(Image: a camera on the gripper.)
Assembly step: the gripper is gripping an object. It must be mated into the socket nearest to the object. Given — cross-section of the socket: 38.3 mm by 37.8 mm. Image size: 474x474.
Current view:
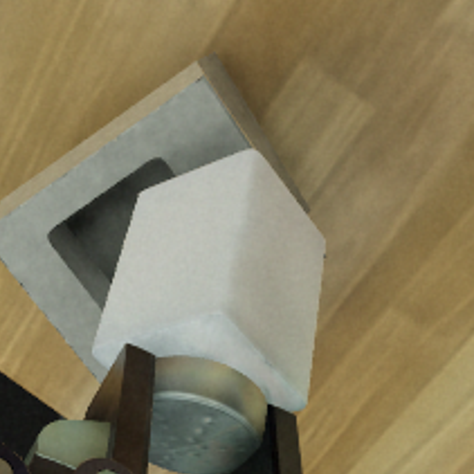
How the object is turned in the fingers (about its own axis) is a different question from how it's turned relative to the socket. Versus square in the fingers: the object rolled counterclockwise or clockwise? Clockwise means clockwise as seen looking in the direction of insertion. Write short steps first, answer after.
Across its leading end, its midline runs from [176, 235] to [294, 193]
Square in the fingers, that would run from [202, 254] to [267, 171]
So it's rolled about 30° clockwise
Answer: Clockwise
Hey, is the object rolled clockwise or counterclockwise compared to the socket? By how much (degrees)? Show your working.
Across its leading end, its midline runs from [176, 235] to [294, 193]
Matched to the socket, that would run from [177, 237] to [293, 191]
So it's rolled about 2° clockwise
Answer: Clockwise, 2°
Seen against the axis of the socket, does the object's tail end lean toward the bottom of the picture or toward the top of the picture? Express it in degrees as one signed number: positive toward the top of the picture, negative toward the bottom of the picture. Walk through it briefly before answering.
Leading end at [233, 215]
50 mm back along its center line: [199, 378]
If it were straight, that would be at [254, 277]
The difference has a component of 115.0 px toward the bottom of the picture
At about 4.52 px/mm, that's 115.0 / 4.52 = 25.4 mm
Its tail end leans asin(25.4 / 50) = 31° that way, so its leading end points toward the top of the picture
Answer: -31
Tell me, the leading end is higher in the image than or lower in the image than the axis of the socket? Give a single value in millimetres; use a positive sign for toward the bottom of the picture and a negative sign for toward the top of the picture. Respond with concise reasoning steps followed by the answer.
Leading end at [233, 215], socket at [143, 251]
Gap along the axis ≈ 15.2 mm
Pushed straight in, it lands at [228, 201]
Its miss has a component of 49.4 px toward the top of the picture
Scale that way ≈ 3.65 px/mm
Offset = 49.4 / 3.65 = 13.5 mm
Answer: -13.5
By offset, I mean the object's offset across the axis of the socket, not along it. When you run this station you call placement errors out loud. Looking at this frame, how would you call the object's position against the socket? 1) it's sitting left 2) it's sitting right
2
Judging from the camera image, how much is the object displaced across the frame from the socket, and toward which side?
22.6 mm toward the right
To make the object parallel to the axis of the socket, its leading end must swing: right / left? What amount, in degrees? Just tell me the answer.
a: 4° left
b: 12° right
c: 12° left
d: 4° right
c
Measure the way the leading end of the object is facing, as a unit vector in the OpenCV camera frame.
[0.18, -0.75, 0.63]
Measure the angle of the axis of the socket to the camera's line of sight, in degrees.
16°
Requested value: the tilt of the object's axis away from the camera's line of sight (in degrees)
46°
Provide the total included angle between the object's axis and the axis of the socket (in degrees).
33°
